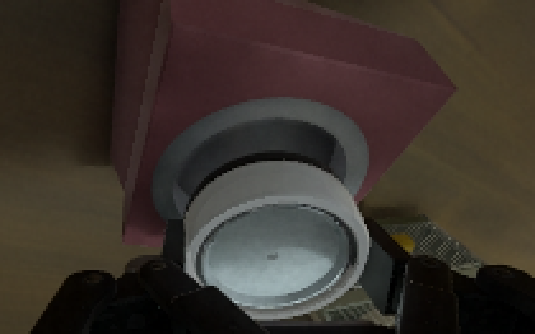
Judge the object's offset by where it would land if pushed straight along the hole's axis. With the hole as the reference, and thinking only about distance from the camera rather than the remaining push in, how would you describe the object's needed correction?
Closer to the camera

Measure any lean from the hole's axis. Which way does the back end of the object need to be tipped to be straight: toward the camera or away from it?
The back end needs to be tipped away from the camera.

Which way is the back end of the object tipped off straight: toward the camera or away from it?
The back end is tipped toward the camera.

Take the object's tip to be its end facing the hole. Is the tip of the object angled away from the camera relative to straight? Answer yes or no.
yes
